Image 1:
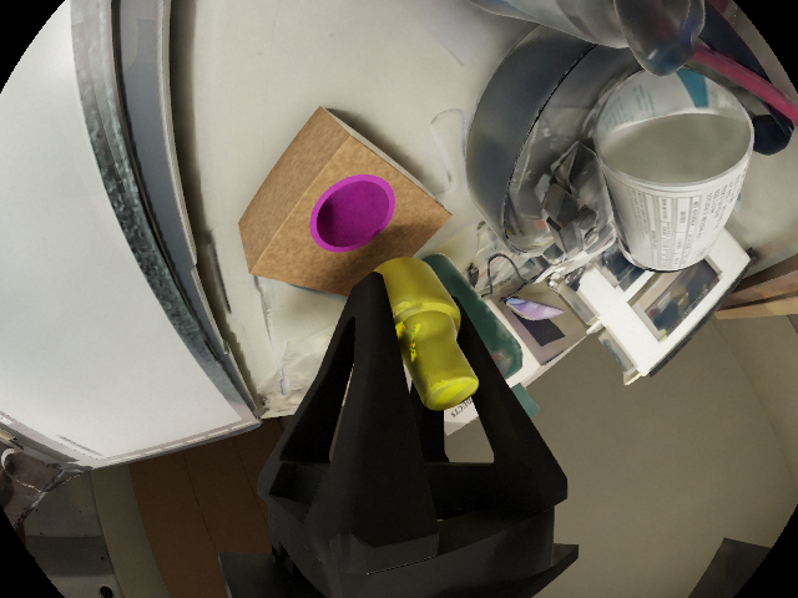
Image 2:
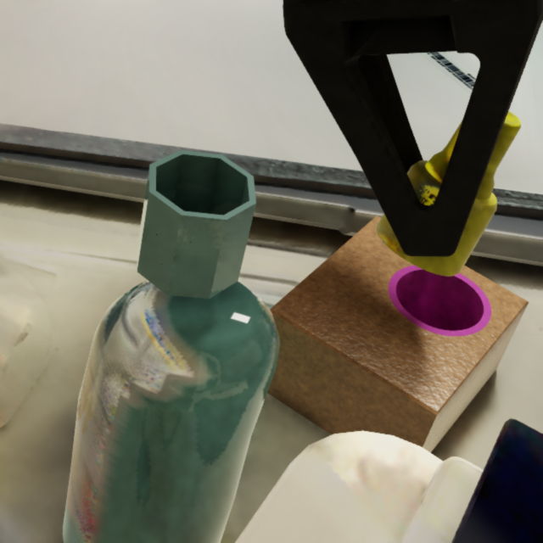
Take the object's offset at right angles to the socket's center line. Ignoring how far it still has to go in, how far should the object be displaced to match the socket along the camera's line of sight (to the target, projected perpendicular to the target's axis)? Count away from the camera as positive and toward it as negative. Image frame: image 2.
+14 mm
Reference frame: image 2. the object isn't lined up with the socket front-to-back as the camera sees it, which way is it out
forward, toward the camera
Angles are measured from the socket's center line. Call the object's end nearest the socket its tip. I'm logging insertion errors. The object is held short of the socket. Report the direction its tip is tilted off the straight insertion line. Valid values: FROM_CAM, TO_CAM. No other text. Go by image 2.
TO_CAM
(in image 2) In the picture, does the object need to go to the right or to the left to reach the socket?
It needs to go to the right.
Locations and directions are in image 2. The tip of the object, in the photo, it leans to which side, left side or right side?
left
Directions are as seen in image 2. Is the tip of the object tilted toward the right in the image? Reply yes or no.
no
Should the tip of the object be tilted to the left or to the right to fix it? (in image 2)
The tip should be tilted to the right.
